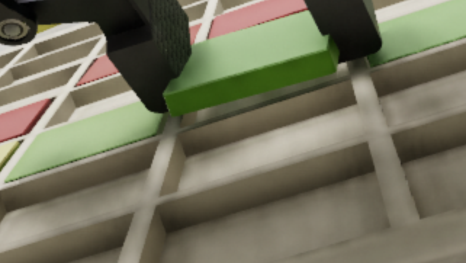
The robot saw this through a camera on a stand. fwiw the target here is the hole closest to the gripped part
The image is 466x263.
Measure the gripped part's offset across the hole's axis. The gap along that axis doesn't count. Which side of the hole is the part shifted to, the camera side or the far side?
The camera side, 3 mm.

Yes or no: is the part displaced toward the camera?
Yes

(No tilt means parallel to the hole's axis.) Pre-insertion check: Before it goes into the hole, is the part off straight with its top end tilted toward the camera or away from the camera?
Its top end is tilted 3° toward the camera.

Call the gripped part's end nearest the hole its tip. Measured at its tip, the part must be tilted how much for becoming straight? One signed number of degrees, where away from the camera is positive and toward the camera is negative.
-3°

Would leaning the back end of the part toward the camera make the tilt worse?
Yes
